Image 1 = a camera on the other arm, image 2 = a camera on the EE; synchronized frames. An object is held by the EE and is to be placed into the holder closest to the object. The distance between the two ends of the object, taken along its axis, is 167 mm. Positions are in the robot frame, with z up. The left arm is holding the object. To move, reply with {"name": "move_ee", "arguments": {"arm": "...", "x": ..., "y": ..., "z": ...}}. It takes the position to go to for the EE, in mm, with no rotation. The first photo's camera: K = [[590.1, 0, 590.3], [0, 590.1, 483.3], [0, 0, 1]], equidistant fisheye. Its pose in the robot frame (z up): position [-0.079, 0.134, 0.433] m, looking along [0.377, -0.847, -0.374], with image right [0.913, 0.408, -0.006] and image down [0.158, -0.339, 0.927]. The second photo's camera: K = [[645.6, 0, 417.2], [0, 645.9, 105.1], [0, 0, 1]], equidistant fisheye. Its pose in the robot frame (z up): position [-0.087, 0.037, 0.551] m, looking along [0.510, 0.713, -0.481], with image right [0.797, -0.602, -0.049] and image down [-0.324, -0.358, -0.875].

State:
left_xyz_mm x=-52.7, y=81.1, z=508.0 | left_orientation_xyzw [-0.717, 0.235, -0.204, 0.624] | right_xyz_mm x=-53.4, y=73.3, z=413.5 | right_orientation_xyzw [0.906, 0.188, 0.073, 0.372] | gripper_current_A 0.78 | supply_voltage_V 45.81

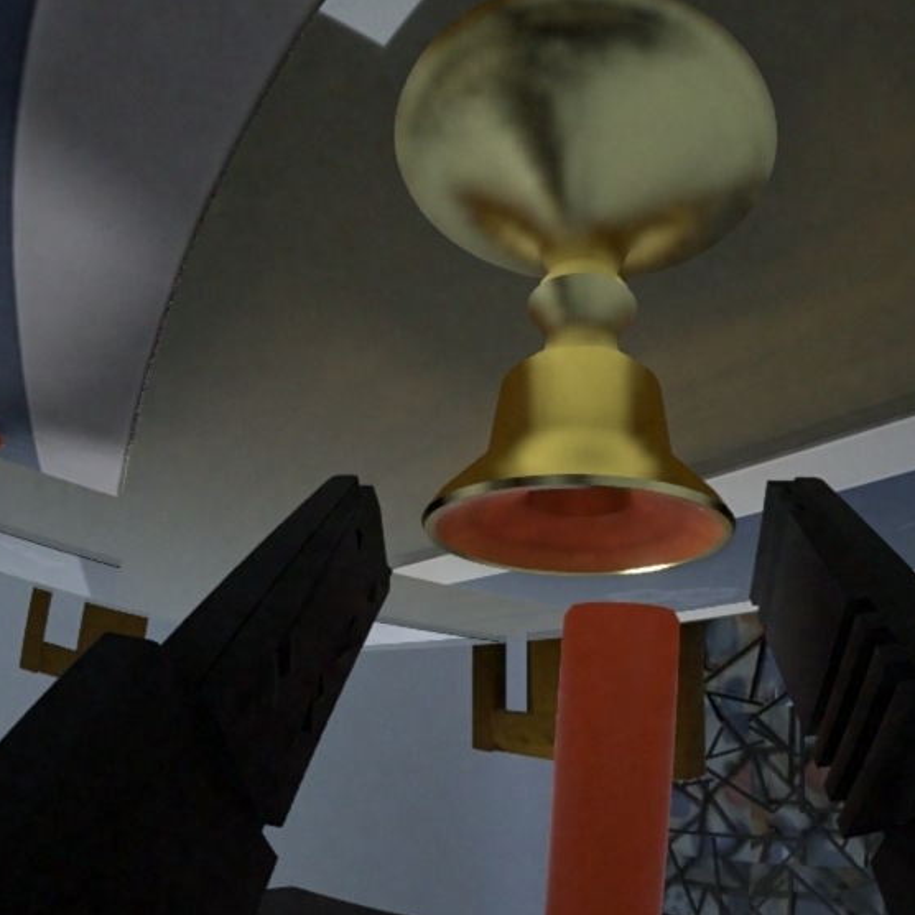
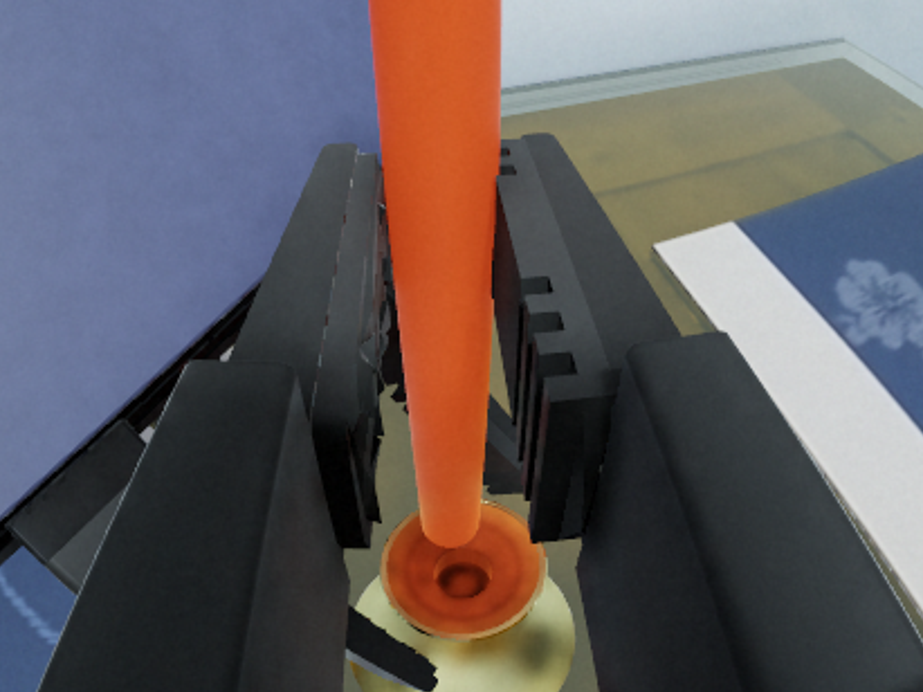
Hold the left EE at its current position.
{"name": "move_ee", "arguments": {"arm": "left", "x": -52.7, "y": 81.1, "z": 508.0}}

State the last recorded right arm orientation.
[0.906, 0.188, 0.073, 0.372]
